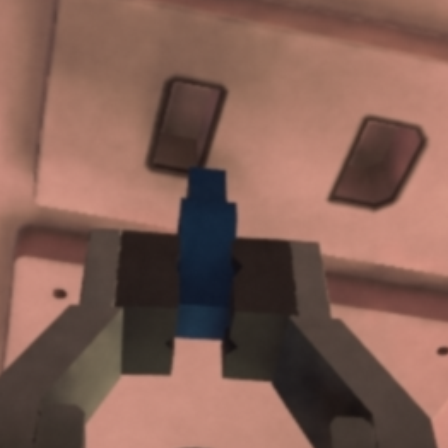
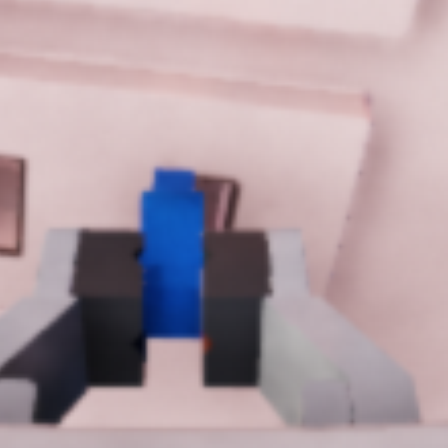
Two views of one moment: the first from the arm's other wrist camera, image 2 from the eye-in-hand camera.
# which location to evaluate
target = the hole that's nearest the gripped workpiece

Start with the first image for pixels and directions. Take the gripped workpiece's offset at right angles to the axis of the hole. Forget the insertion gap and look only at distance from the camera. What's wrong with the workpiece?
Too far from the camera.
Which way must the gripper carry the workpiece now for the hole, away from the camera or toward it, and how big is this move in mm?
Toward the camera, 9.8 mm.
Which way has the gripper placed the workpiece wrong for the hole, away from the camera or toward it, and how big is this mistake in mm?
Away from the camera, 9.8 mm.
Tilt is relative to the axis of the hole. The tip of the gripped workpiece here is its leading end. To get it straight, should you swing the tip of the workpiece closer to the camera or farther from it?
farther
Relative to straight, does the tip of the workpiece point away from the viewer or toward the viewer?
toward
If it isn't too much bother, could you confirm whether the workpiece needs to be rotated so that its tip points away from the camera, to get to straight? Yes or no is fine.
Yes
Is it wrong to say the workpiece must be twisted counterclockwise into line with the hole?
Yes
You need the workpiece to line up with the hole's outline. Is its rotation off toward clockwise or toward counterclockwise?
It's off toward counterclockwise.
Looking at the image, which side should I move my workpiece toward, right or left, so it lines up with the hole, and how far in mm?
Left, 3.5 mm
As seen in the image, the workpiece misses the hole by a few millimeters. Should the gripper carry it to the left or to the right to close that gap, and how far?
To the left, 3.5 mm
